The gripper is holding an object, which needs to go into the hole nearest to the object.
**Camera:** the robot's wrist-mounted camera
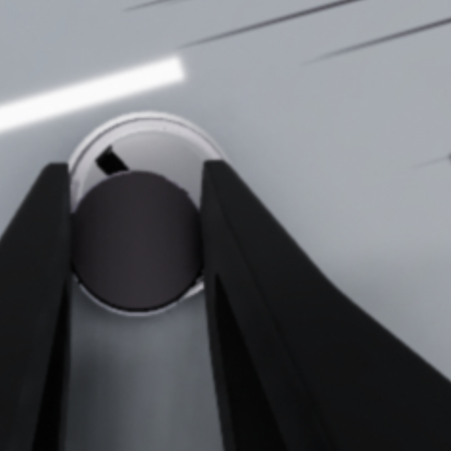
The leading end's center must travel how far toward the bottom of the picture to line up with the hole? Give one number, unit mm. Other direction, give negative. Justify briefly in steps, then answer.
Leading end at (136, 243), hole at (152, 204)
Gap along the axis ≈ 4.4 mm
Pushed straight in, it lands at (135, 242)
Its miss has a component of 38.4 px toward the bottom of the picture
Scale that way ≈ 6.93 px/mm
Offset = 38.4 / 6.93 = 5.5 mm
Final answer: -5.5
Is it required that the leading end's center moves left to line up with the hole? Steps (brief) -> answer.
Leading end at (136, 243), hole at (152, 204)
Gap along the axis ≈ 4.4 mm
Pushed straight in, it lands at (135, 242)
Its miss has a component of 17.9 px left
Scale that way ≈ 6.63 px/mm
Offset = 17.9 / 6.63 = 2.7 mm
Final answer: No
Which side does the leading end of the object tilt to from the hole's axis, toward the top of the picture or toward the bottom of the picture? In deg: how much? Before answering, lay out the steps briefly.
Leading end at (136, 243)
10 mm back along its center line: (138, 221)
If it were straight, that would be at (139, 246)
The difference has a component of 25.1 px toward the top of the picture
At about 7.91 px/mm, that's 25.1 / 7.91 = 3.2 mm
Its tail end leans asin(3.2 / 10) = 19° that way, so its leading end points toward the bottom of the picture
Final answer: Down, 19°
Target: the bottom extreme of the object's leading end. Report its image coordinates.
(137, 317)
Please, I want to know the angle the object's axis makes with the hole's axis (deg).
19°
